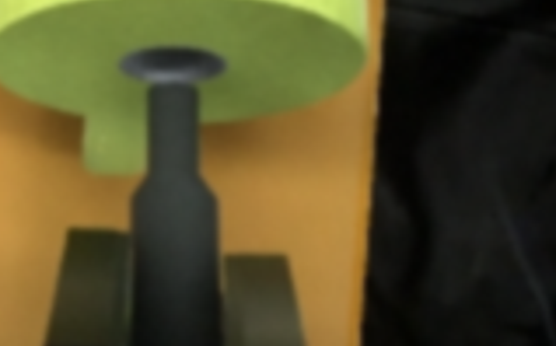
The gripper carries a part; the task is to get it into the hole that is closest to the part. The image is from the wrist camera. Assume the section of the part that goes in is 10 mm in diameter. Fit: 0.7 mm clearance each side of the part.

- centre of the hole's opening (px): (172, 65)
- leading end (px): (172, 90)
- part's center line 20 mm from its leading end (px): (173, 265)
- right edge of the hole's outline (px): (223, 65)
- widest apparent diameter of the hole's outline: 101 px
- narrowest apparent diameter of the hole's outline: 35 px
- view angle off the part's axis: 70°
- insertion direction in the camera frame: [0.02, -0.91, 0.42]
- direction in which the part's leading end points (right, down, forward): [0.02, -0.90, 0.44]
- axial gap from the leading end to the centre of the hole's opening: 2.3 mm
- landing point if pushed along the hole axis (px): (172, 71)

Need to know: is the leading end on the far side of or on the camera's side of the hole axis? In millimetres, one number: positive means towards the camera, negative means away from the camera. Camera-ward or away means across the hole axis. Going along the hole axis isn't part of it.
-2.0

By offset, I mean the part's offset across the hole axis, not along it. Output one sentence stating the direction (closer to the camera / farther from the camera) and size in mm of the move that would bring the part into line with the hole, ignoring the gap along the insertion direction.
Move it 2.0 mm closer to the camera.
